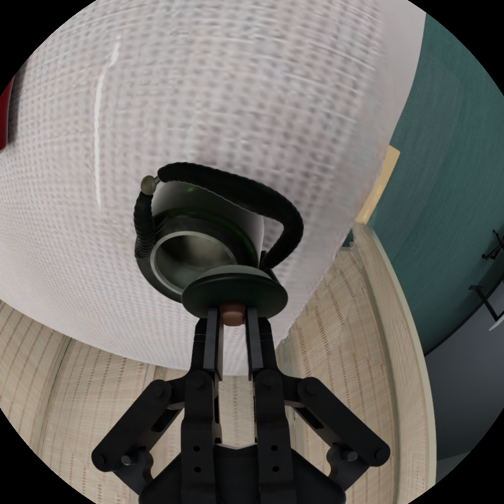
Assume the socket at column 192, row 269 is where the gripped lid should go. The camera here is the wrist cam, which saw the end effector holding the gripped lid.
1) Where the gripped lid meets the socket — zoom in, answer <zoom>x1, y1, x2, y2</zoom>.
<zoom>140, 160, 380, 400</zoom>
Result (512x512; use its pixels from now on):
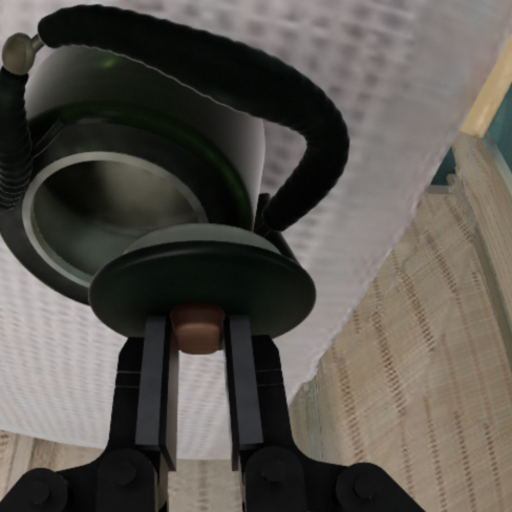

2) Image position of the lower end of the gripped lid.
(202, 270)

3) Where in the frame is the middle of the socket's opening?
(113, 234)

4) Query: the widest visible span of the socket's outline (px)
174

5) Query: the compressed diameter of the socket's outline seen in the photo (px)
125

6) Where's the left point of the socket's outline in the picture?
(29, 220)

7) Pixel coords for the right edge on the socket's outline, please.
(200, 248)

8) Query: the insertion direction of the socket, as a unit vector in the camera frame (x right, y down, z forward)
[-0.03, -0.62, 0.78]

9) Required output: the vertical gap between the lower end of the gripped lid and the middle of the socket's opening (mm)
11.5

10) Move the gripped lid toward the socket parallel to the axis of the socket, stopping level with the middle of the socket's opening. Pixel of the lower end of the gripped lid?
(203, 242)

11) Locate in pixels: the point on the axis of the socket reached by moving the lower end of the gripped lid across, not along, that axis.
(106, 262)

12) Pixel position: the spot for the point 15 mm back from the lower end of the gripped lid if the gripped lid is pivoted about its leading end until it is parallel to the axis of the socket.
(200, 313)

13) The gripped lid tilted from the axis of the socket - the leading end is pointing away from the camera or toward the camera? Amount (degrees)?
10.5 degrees toward

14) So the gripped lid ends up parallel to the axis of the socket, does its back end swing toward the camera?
yes

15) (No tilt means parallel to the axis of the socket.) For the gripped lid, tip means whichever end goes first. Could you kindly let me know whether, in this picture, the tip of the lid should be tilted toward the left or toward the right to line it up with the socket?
The tip should be tilted toward the right.

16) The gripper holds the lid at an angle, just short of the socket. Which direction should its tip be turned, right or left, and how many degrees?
Right, 3.6 degrees
